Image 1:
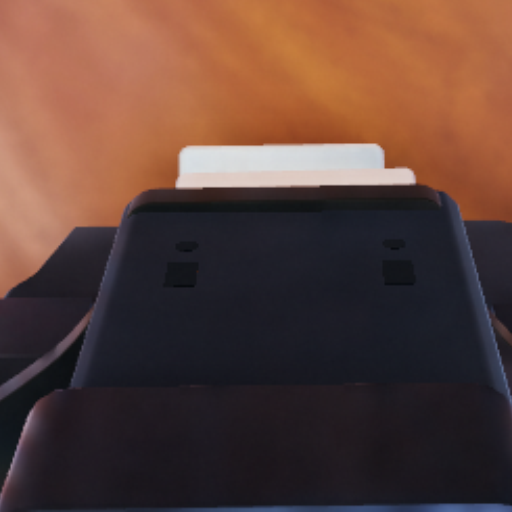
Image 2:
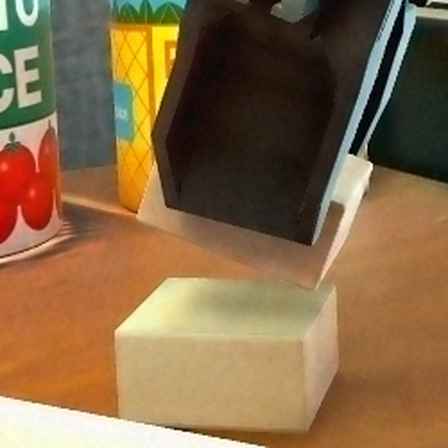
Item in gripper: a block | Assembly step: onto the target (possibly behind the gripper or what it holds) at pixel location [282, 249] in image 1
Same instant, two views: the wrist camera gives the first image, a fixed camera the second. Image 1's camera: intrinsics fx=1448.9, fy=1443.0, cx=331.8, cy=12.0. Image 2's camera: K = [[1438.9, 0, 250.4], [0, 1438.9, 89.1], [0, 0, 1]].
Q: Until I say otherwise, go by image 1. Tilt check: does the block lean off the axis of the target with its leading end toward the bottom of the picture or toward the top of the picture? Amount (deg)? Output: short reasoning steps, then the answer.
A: Leading end at (298, 271)
10 mm back along its center line: (297, 304)
If it were straight, that would be at (297, 275)
The difference has a component of 29.2 px toward the bottom of the picture
At about 7.93 px/mm, that's 29.2 / 7.93 = 3.7 mm
Its tail end leans asin(3.7 / 10) = 22° that way, so its leading end points toward the top of the picture
Answer: 22° up
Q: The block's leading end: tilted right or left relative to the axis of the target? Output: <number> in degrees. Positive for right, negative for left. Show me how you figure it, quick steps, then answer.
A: Leading end at (298, 271)
10 mm back along its center line: (297, 304)
If it were straight, that would be at (297, 275)
The difference has a component of 0.7 px right
At about 7.83 px/mm, that's 0.7 / 7.83 = 0.1 mm
Its tail end leans asin(0.1 / 10) = 1° that way, so its leading end points left
Answer: -1
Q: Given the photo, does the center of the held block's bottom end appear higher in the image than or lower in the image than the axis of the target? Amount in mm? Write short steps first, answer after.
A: Leading end at (298, 271), target at (282, 249)
Gap along the axis ≈ 11.4 mm
Pushed straight on, it lands at (298, 267)
Its miss has a component of 18.0 px toward the bottom of the picture
Scale that way ≈ 7.09 px/mm
Offset = 18.0 / 7.09 = 2.5 mm
Answer: 2.5 mm lower
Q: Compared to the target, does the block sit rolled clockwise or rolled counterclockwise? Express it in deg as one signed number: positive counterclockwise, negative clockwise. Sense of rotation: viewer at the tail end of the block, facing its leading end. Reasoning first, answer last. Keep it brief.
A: Across its leading end, its midline runs from (181, 274) to (414, 269)
Matched to the target, that would run from (181, 273) to (414, 270)
So it's rolled about 1° counterclockwise
Answer: 1
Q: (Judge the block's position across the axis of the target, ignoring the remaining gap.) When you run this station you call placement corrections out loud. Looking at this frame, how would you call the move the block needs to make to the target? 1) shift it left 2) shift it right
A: 1
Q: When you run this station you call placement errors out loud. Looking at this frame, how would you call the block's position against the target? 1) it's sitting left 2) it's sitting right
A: 2
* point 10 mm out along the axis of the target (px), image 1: (280, 252)
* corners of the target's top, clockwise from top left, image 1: (178, 145), (384, 143), (387, 356), (177, 359)
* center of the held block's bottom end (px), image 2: (245, 231)
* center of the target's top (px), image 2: (229, 304)
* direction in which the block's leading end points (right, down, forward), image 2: [-0.32, 0.92, 0.22]
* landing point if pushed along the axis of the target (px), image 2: (248, 300)
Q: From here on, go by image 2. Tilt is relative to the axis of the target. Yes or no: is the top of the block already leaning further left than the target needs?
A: no
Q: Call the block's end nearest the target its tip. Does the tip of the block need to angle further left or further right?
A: Further right
